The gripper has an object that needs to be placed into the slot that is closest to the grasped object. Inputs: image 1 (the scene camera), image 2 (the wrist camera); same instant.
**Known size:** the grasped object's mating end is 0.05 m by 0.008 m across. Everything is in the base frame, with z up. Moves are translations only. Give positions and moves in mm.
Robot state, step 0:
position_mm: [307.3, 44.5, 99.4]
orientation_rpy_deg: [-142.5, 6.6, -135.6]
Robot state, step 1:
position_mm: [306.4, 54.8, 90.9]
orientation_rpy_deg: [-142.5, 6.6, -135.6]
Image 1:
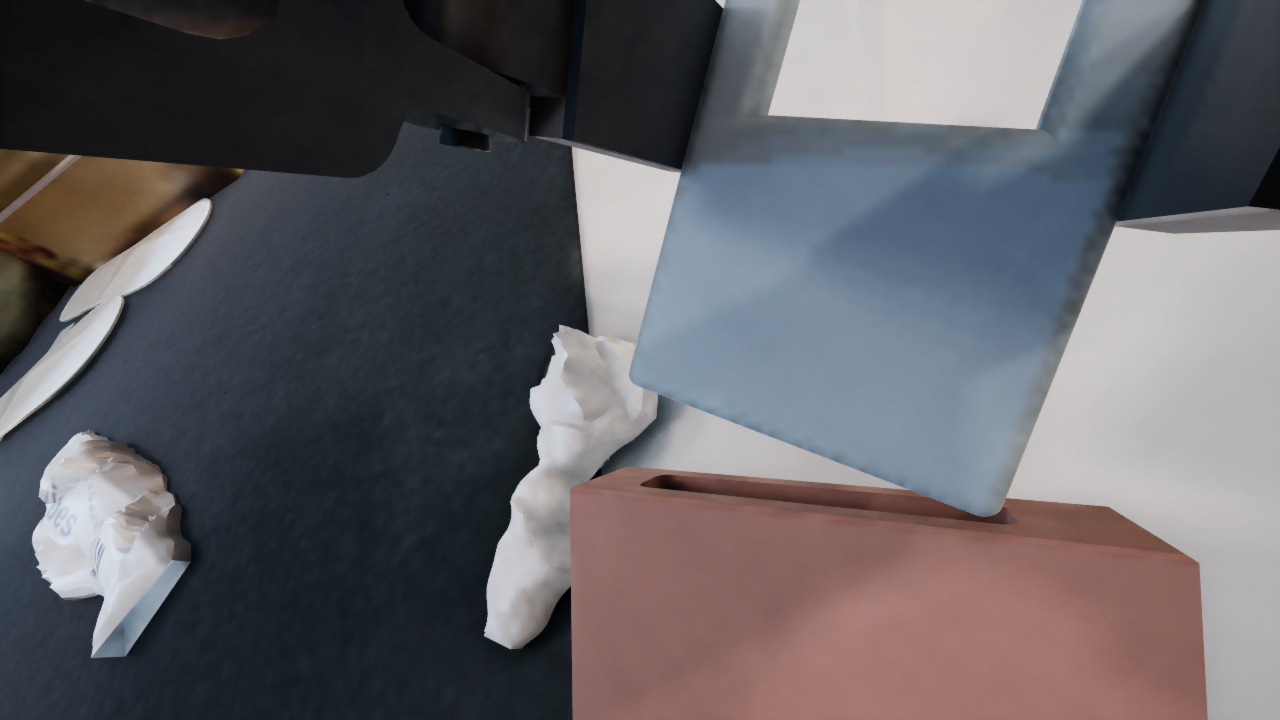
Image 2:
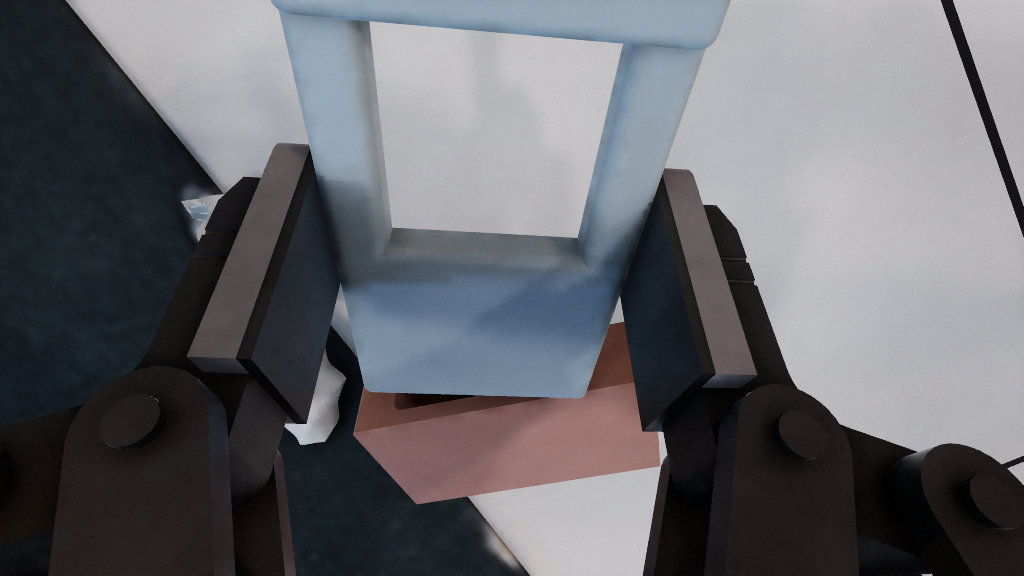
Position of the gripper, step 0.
[307.3, 44.5, 99.4]
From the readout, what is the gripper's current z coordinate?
90.9
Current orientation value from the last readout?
[-142.5, 6.6, -135.6]
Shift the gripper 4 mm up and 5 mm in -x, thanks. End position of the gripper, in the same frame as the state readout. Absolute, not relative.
[301.4, 54.8, 94.9]
